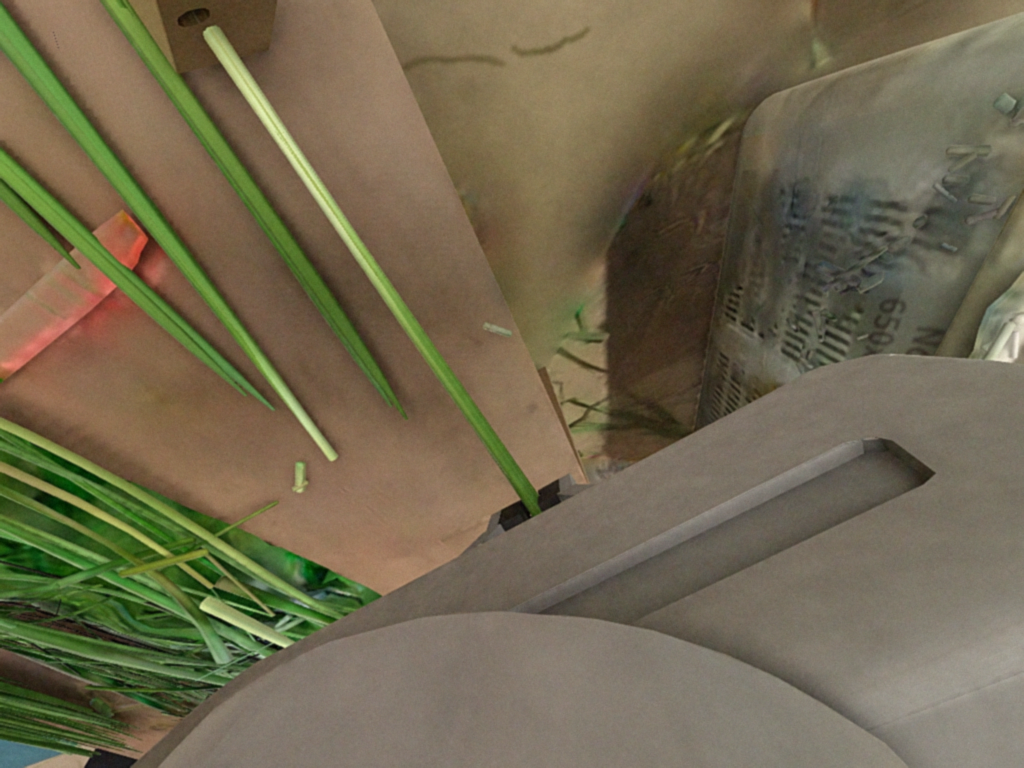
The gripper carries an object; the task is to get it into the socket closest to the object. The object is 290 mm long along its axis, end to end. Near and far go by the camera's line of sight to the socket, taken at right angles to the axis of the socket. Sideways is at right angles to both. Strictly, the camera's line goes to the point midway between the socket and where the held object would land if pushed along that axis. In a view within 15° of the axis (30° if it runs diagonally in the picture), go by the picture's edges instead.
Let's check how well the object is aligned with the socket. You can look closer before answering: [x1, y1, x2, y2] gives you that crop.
[140, 0, 360, 220]
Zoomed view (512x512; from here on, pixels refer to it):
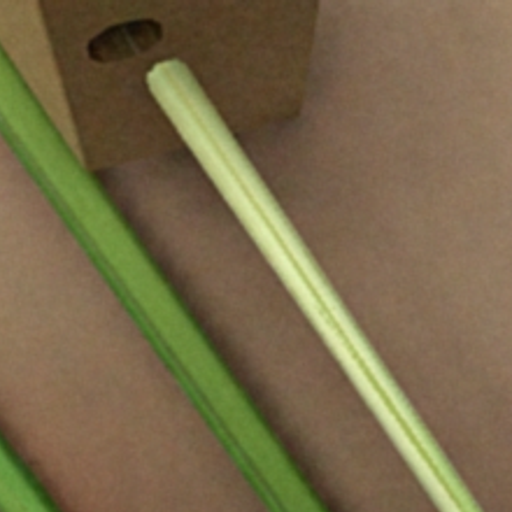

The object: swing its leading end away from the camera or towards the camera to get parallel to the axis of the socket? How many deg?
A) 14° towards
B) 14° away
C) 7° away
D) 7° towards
A

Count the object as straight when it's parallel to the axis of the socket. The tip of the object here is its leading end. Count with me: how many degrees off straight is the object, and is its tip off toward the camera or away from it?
14 degrees, away from the camera.

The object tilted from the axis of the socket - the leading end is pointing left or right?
Left

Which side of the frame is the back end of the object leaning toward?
Right

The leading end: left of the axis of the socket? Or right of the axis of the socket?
Right

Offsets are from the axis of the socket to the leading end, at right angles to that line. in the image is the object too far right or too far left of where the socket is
too far right

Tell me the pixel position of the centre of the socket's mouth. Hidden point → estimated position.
(125,41)

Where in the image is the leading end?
(160,66)

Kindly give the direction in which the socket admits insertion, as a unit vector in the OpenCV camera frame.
[-0.35, -0.78, -0.51]

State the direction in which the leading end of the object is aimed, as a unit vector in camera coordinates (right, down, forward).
[-0.50, -0.81, -0.31]

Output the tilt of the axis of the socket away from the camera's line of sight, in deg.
71

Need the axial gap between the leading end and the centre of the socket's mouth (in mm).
2.8

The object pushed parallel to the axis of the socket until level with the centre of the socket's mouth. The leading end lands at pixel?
(140,34)

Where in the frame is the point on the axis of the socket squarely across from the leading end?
(145,73)
